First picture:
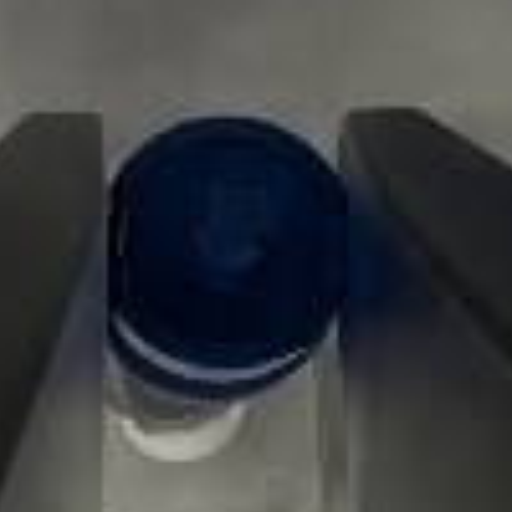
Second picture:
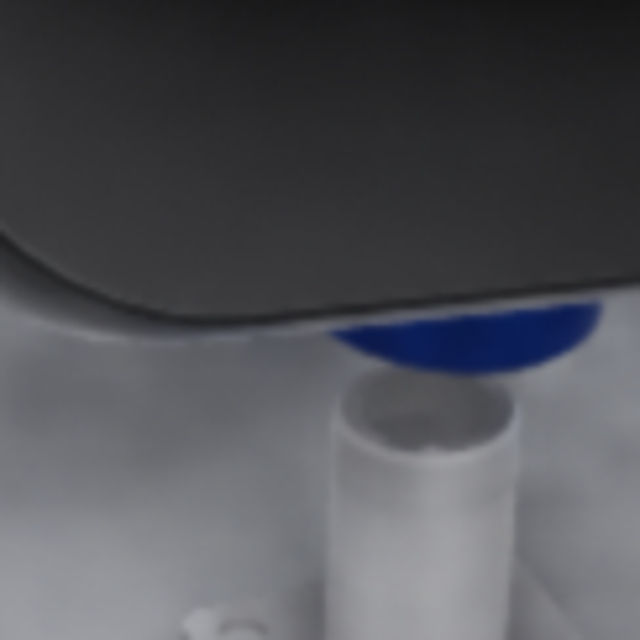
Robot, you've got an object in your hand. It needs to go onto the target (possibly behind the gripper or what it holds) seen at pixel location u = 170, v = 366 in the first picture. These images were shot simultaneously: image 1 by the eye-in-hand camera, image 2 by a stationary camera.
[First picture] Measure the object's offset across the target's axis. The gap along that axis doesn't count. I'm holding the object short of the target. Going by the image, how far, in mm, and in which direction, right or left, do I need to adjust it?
2.4 mm, left
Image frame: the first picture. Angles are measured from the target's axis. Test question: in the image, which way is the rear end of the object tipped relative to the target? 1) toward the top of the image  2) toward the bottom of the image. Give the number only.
2
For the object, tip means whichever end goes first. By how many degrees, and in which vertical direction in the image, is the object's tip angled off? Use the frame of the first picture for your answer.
2° up
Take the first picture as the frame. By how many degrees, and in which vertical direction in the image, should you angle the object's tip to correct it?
2° down
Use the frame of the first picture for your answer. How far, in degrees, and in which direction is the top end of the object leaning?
5° to the right
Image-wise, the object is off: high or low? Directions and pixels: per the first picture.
High
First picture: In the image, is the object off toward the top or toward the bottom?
Top
